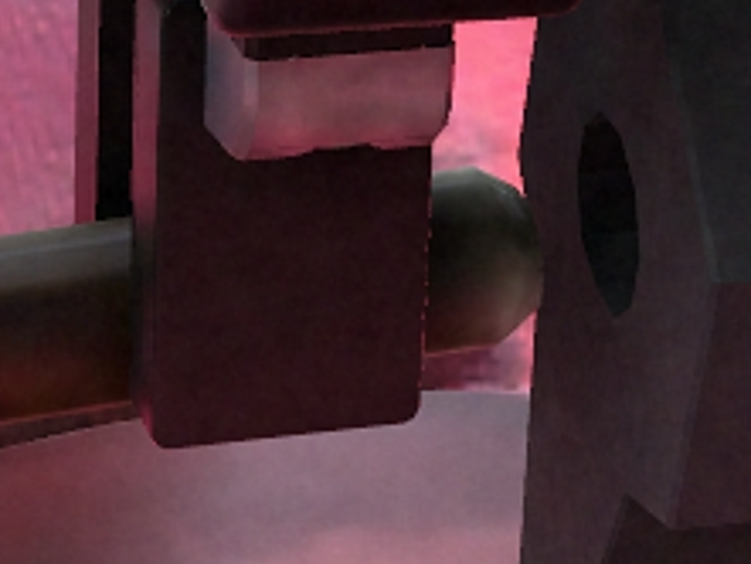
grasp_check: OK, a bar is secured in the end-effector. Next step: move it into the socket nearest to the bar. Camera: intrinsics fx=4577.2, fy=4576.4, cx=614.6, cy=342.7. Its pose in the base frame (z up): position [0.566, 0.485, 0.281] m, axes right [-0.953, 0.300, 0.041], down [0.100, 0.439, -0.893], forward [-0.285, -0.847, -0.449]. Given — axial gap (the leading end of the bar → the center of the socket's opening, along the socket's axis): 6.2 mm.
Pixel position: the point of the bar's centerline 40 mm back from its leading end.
(65, 320)
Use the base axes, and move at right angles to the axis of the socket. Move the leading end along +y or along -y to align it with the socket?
-y
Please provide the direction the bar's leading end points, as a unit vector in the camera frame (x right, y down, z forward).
[0.94, -0.15, 0.29]
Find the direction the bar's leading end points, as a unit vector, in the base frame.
[-1.00, -0.03, 0.04]
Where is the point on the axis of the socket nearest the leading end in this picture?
(535, 221)
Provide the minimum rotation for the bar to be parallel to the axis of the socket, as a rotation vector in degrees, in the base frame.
[0, -3, -2]
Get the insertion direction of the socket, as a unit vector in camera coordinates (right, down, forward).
[0.95, -0.10, 0.29]
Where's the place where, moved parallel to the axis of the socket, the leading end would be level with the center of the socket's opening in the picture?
(613, 240)
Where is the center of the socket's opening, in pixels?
(607, 214)
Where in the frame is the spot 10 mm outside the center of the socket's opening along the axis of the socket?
(491, 226)
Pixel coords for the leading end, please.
(541, 247)
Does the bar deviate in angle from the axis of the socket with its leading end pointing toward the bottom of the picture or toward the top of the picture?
Up
